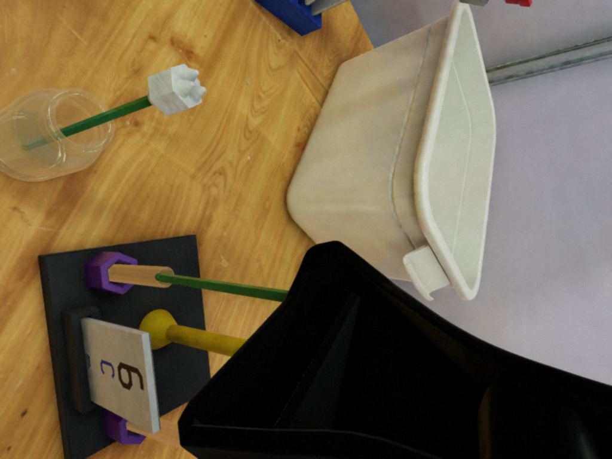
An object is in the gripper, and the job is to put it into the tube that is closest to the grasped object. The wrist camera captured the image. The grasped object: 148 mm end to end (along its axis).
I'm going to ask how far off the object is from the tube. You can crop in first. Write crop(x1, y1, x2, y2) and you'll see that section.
crop(100, 220, 200, 320)
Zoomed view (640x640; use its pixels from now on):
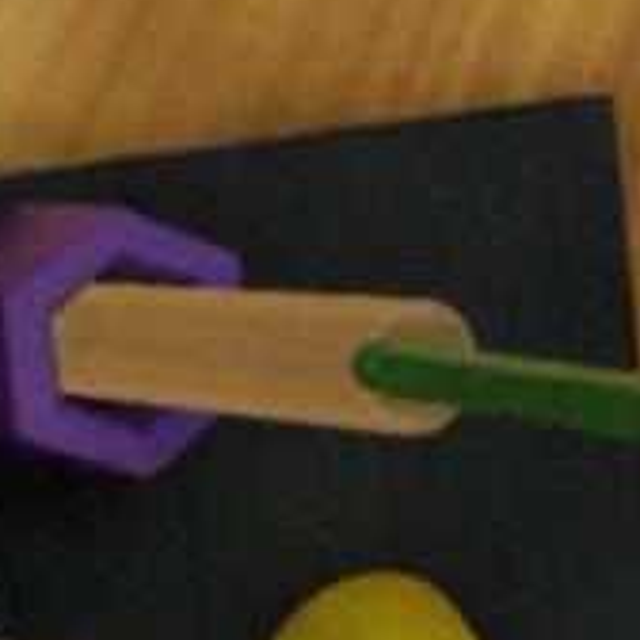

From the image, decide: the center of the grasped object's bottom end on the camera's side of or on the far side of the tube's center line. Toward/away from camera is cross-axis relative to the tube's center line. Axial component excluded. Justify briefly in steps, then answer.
Leading end at [365, 363], tube at [419, 367]
Gap along the axis ≈ 7.0 mm
Pushed straight in, it lands at [322, 360]
Its miss has a component of 97.1 px towards the camera
Scale that way ≈ 9.72 px/mm
Offset = 97.1 / 9.72 = 10.0 mm
Answer: camera's side

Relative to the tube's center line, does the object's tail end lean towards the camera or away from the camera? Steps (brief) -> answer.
Leading end at [365, 363]
30 mm back along its center line: [553, 392]
If it were straight, that would be at [572, 381]
The difference has a component of 16.8 px towards the camera
At about 10.28 px/mm, that's 16.8 / 10.28 = 1.6 mm
Its tail end leans asin(1.6 / 30) = 3° that way, so its leading end points away from the camera
Answer: towards

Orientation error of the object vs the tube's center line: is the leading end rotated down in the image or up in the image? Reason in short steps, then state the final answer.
Leading end at [365, 363]
30 mm back along its center line: [553, 392]
If it were straight, that would be at [572, 381]
The difference has a component of 12.9 px down in the image
At about 12.46 px/mm, that's 12.9 / 12.46 = 1.0 mm
Its tail end leans asin(1.0 / 30) = 2° that way, so its leading end points up in the image
Answer: up
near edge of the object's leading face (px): [343, 361]
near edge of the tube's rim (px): [368, 362]
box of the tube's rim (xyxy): [368, 310, 468, 423]
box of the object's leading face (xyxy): [343, 339, 388, 387]
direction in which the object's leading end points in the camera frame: [-0.76, 0.00, 0.65]
